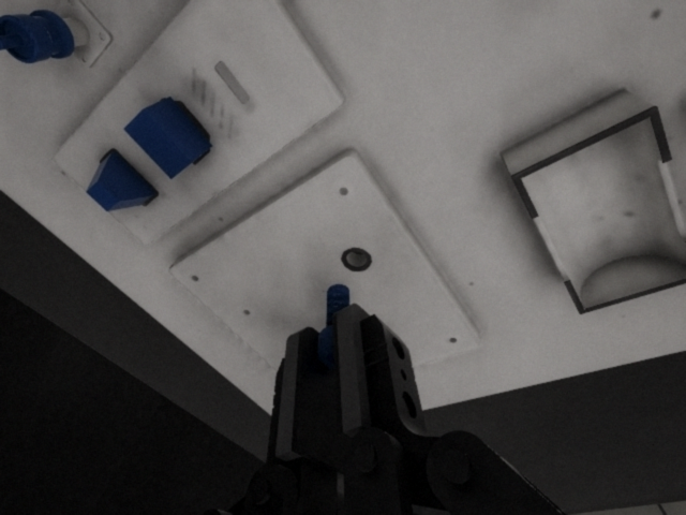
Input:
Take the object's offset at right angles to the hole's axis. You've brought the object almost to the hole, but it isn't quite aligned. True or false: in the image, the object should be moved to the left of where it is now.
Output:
False

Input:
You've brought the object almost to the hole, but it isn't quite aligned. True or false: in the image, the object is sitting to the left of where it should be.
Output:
True

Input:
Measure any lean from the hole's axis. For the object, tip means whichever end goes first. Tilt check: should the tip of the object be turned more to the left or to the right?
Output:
right

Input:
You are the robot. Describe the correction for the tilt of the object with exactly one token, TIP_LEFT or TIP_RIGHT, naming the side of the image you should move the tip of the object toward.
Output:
TIP_RIGHT

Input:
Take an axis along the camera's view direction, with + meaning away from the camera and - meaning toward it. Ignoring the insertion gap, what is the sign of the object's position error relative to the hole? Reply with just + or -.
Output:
-

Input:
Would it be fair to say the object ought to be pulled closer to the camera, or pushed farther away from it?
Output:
pushed

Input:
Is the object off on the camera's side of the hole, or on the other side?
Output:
the camera's side
